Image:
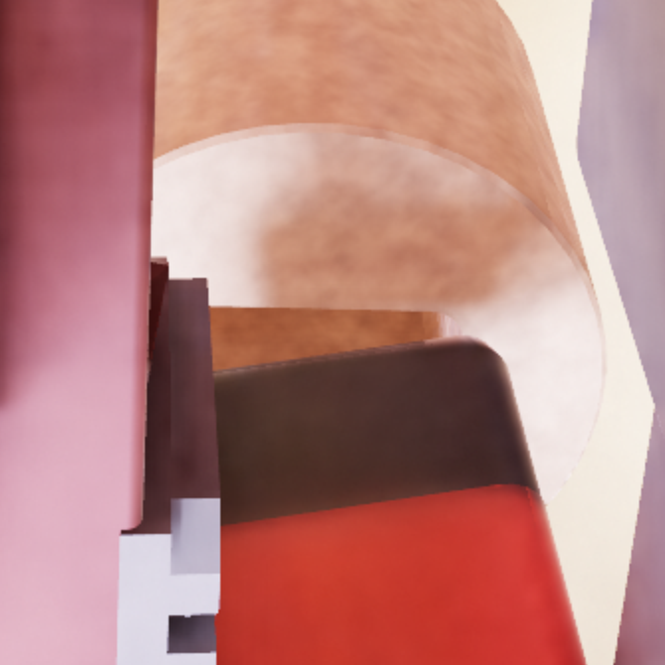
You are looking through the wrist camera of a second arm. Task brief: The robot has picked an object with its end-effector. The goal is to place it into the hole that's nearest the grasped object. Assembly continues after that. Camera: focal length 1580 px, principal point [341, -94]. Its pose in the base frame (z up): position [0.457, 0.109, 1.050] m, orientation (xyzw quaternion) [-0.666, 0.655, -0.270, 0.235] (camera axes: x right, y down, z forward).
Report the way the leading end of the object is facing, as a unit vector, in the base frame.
[0.93, 0.08, -0.35]

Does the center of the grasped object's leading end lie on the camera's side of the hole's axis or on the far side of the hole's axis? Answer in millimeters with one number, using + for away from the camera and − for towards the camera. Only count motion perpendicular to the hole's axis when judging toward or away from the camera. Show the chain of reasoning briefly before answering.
Leading end at [340, 414], hole at [309, 385]
Gap along the axis ≈ 14.3 mm
Pushed straight in, it lands at [336, 297]
Its miss has a component of 87.9 px towards the camera
Scale that way ≈ 9.58 px/mm
Offset = 87.9 / 9.58 = 9.2 mm
Answer: -9.2

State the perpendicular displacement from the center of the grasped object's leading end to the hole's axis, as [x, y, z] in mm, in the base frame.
[-4.0, 1.9, -8.4]

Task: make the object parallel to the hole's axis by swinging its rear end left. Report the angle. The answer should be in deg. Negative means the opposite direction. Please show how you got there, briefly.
Leading end at [340, 414]
10 mm back along its center line: [354, 521]
If it were straight, that would be at [344, 512]
The difference has a component of 10.3 px right
At about 14.33 px/mm, that's 10.3 / 14.33 = 0.7 mm
Its rear end leans asin(0.7 / 10) = 4° that way, so its leading end points left
Answer: +4

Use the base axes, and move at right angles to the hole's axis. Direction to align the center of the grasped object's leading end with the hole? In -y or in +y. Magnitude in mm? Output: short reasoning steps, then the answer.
Move right ≈ -2.4 mm, along [0.03, -1.00, 0.05]
Move away from the camera ≈ 9.2 mm, along [-0.43, -0.06, -0.90]
y: -2.4 × -1.0 + 9.2 × -0.06 = 1.8 mm
Answer: +y, 1.8 mm

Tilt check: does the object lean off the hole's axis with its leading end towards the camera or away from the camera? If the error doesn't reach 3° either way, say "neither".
towards

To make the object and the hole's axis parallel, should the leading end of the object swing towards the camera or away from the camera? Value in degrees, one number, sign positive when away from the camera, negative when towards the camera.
+5

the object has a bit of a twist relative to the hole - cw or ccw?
ccw

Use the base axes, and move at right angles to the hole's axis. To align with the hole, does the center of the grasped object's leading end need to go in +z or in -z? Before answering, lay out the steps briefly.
Move right ≈ -2.4 mm, along [0.03, -1.00, 0.05]
Move away from the camera ≈ 9.2 mm, along [-0.43, -0.06, -0.90]
z: -2.4 × 0.05 + 9.2 × -0.9 = -8.4 mm
Answer: -z

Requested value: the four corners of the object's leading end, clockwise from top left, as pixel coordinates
[168, 366], [492, 319], [502, 458], [195, 504]

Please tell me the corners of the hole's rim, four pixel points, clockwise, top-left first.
[159, 304], [467, 312], [452, 462], [158, 456]

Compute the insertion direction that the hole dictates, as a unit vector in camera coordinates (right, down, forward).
[-0.02, -0.39, 0.92]

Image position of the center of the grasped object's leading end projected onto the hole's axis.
[311, 509]
